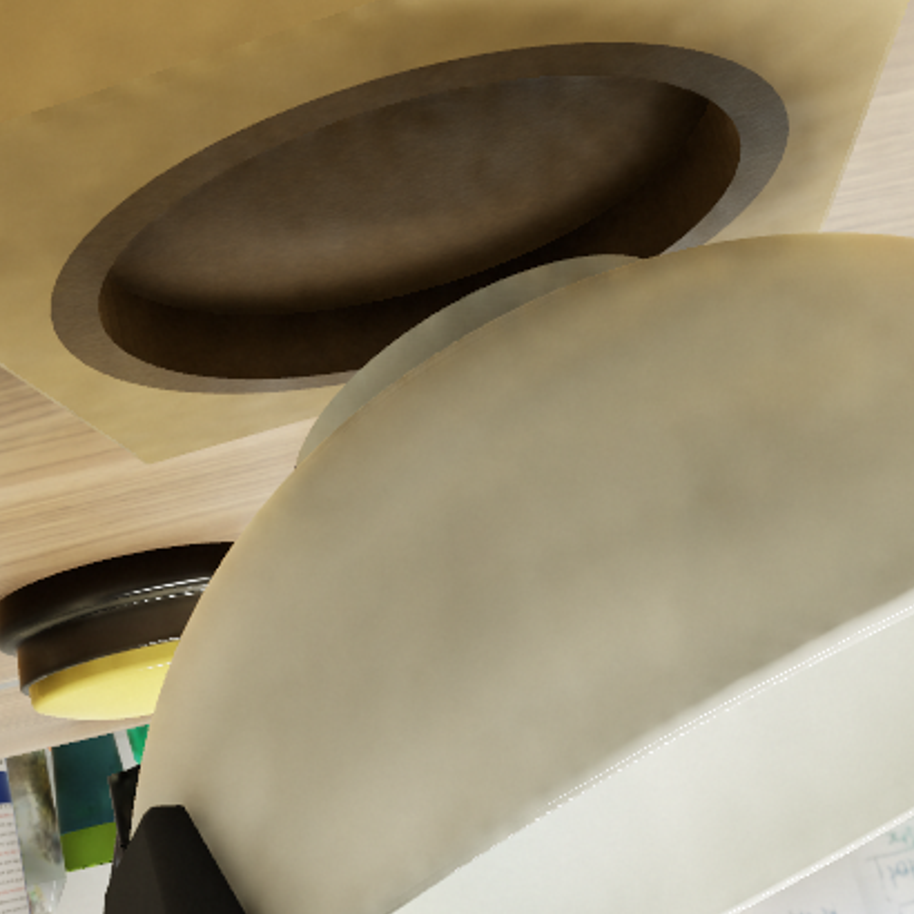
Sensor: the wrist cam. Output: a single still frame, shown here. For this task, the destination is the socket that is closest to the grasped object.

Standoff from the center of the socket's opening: 14.9 mm
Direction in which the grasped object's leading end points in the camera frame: [-0.41, -0.77, 0.49]

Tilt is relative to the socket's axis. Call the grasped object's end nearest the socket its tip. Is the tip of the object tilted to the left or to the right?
The tip is tilted to the left.

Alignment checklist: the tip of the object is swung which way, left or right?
left
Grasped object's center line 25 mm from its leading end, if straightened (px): [542, 585]
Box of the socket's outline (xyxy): [98, 75, 739, 378]
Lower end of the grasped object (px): [490, 405]
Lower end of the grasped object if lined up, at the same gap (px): [450, 366]
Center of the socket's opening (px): [419, 255]

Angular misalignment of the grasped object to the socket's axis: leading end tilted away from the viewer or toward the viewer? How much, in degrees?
11° away

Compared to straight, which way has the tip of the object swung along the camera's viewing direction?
Away from the camera
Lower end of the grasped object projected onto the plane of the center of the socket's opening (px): [462, 305]
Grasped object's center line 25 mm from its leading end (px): [583, 559]

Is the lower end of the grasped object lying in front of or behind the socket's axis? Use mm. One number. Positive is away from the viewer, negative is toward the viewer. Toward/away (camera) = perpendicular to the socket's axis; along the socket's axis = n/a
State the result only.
+22.2

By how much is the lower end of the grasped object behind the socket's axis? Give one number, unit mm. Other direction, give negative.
+22.2
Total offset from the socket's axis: 22.5 mm
